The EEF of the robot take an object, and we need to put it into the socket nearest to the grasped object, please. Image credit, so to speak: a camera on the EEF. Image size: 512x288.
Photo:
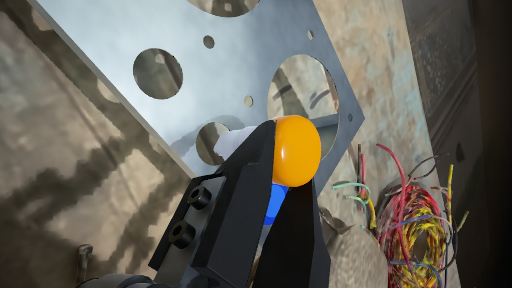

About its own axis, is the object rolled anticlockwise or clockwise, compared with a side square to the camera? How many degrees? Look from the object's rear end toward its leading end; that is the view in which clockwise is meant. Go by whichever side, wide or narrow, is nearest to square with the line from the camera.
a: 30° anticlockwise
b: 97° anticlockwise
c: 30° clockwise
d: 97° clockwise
c

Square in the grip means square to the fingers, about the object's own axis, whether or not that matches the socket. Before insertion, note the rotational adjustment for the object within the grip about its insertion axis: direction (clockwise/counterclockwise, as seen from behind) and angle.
Clockwise, 10°

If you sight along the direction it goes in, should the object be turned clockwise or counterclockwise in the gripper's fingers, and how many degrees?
Clockwise, 10 degrees

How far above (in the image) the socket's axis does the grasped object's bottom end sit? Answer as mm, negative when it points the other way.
-2

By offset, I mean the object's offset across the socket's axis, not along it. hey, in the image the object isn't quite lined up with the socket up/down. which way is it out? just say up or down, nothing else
down

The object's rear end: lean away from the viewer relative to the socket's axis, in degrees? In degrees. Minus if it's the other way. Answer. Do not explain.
1

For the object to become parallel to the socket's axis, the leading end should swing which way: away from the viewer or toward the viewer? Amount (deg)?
1° away

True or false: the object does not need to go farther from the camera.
True

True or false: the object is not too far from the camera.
False

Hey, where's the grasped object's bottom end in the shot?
x=225, y=148

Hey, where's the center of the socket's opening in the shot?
x=215, y=143

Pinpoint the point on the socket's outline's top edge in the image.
x=216, y=121

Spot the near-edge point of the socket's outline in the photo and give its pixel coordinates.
x=195, y=142

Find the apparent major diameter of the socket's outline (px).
44

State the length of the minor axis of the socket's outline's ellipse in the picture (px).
38

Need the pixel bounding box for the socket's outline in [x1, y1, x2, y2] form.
[195, 122, 233, 165]

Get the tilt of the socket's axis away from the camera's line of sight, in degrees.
32

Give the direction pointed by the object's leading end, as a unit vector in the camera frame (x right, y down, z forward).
[-0.66, -0.01, 0.75]

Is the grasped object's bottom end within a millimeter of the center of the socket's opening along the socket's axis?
Yes

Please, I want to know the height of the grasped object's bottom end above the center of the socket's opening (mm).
0

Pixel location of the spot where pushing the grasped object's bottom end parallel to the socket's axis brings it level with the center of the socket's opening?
x=225, y=148
